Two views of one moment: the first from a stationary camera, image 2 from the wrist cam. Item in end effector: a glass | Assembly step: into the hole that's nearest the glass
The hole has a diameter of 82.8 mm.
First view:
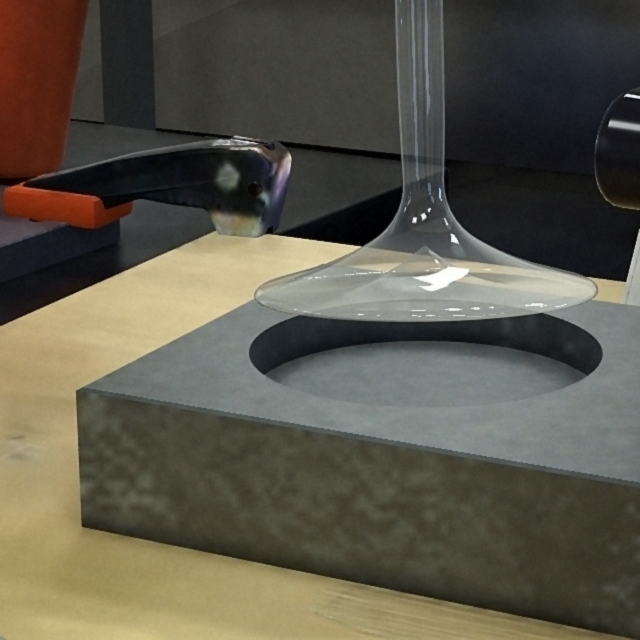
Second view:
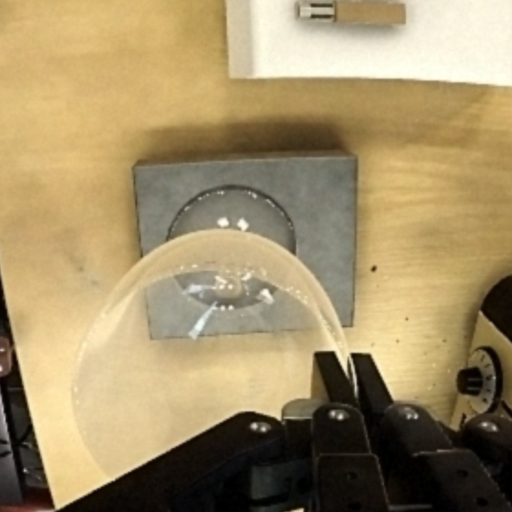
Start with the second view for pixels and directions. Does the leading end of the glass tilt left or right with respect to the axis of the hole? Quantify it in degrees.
Right, 4°
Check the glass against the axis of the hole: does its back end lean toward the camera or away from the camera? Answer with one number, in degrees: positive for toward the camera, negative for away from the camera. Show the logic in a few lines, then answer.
Leading end at [232, 254]
50 mm back along its center line: [229, 273]
If it were straight, that would be at [237, 282]
The difference has a component of 10.6 px toward the camera
At about 1.77 px/mm, that's 10.6 / 1.77 = 6.0 mm
Its back end leans asin(6.0 / 50) = 7° that way, so its leading end points away from the camera
Final answer: 7
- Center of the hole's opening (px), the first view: [425, 349]
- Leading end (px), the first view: [425, 295]
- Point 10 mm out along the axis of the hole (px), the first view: [425, 308]
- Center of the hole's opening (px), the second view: [231, 248]
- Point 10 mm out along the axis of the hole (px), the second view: [232, 253]
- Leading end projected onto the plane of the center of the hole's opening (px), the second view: [231, 248]
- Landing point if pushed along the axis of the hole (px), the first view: [425, 349]
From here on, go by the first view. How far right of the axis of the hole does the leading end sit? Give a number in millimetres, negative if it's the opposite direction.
0.1
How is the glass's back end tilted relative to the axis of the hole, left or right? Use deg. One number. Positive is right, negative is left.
-1
